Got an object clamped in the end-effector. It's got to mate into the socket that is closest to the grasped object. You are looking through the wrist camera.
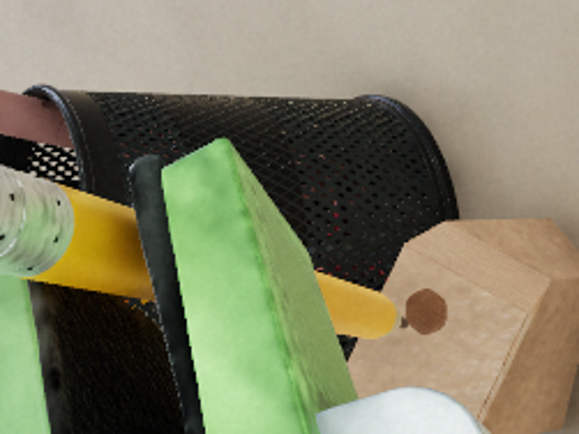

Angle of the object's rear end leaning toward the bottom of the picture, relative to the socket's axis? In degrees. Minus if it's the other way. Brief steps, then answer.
Leading end at (405, 323)
50 mm back along its center line: (337, 306)
If it were straight, that would be at (333, 385)
The difference has a component of 77.7 px toward the top of the picture
At about 7.22 px/mm, that's 77.7 / 7.22 = 10.8 mm
Its rear end leans asin(10.8 / 50) = 12° that way, so its leading end points toward the bottom of the picture
=> -12

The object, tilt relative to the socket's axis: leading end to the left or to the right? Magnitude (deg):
0°

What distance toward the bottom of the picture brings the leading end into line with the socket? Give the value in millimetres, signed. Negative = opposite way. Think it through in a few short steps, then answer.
Leading end at (405, 323), socket at (426, 311)
Gap along the axis ≈ 2.9 mm
Pushed straight in, it lands at (408, 320)
Its miss has a component of 9.6 px toward the bottom of the picture
Scale that way ≈ 5.65 px/mm
Offset = 9.6 / 5.65 = 1.7 mm
=> -1.7

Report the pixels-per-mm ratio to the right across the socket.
5.4
